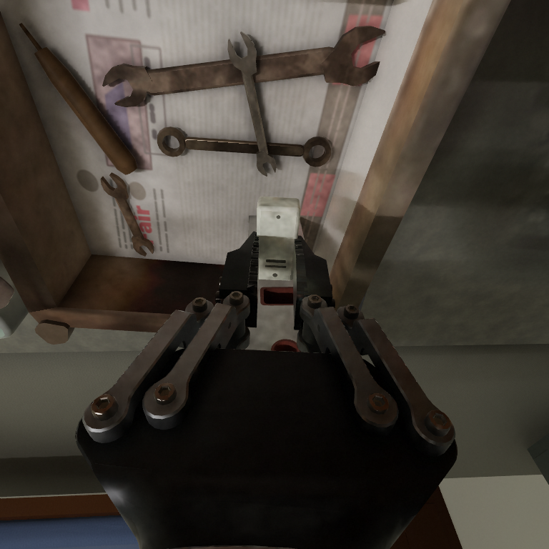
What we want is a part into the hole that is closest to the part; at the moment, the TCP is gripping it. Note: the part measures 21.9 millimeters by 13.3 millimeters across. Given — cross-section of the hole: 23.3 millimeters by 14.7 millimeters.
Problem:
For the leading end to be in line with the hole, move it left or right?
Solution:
right
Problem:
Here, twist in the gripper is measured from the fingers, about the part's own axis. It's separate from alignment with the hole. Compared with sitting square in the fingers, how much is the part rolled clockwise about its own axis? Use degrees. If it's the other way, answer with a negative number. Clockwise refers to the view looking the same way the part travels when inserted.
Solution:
-1
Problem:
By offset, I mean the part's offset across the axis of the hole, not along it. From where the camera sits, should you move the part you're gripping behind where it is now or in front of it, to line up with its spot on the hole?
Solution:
Behind
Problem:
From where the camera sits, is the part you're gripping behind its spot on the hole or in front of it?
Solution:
In front
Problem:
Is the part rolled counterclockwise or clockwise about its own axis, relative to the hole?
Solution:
clockwise
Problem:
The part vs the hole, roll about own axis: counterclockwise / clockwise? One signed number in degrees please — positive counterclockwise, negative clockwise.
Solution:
-4
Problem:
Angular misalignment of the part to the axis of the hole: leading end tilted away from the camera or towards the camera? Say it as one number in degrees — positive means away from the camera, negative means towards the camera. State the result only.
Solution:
-1
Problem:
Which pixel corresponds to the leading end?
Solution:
(274, 274)
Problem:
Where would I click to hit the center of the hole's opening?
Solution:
(281, 295)
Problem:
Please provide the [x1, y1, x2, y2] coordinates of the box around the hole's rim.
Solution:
[263, 288, 299, 304]
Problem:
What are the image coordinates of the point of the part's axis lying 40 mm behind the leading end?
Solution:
(278, 215)
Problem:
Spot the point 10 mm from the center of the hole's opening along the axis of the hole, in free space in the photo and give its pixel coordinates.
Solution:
(282, 284)
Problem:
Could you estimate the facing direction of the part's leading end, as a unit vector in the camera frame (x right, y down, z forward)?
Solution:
[-0.04, 0.77, 0.64]
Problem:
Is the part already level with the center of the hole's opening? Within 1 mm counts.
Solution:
no
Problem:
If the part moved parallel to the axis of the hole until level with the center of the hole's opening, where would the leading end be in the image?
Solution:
(273, 301)
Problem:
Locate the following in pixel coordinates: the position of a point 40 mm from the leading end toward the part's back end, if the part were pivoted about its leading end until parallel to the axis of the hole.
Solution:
(277, 215)
